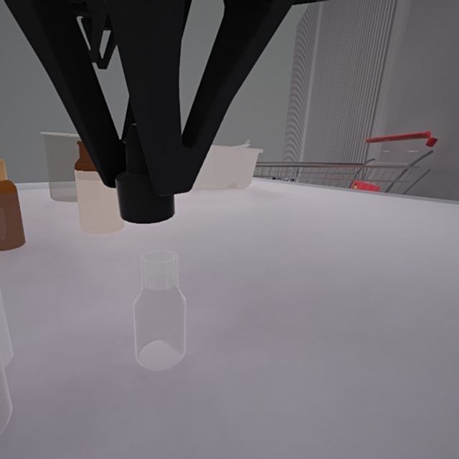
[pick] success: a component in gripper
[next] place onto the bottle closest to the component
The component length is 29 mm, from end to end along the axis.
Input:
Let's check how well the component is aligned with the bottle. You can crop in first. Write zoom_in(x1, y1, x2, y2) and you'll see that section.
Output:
zoom_in(50, 110, 250, 310)
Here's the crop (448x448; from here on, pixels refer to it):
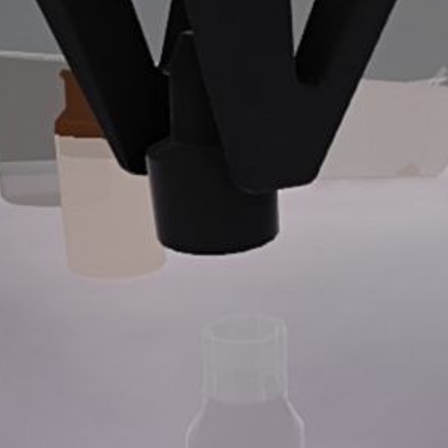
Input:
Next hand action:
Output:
Tilt the component's rear end 4° to the right and 9° away from the viewer, pivoting on its leading end. Move the component 3.5 mm to the right. Then push it straight on.
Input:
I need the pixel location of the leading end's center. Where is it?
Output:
x=219, y=232
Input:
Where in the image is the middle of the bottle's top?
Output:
x=244, y=327
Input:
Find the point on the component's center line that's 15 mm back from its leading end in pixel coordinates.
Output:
x=210, y=136
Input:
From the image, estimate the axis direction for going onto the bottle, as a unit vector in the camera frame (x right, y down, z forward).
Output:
[-0.06, 0.96, 0.27]
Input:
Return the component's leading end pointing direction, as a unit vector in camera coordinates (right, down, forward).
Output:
[-0.04, 0.90, 0.43]
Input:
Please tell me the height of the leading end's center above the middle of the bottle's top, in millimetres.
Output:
16.3
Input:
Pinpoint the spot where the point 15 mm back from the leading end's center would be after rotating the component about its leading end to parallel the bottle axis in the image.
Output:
x=217, y=134
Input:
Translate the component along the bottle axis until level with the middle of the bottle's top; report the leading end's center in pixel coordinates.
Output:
x=222, y=328
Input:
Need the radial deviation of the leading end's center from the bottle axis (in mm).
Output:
3.5
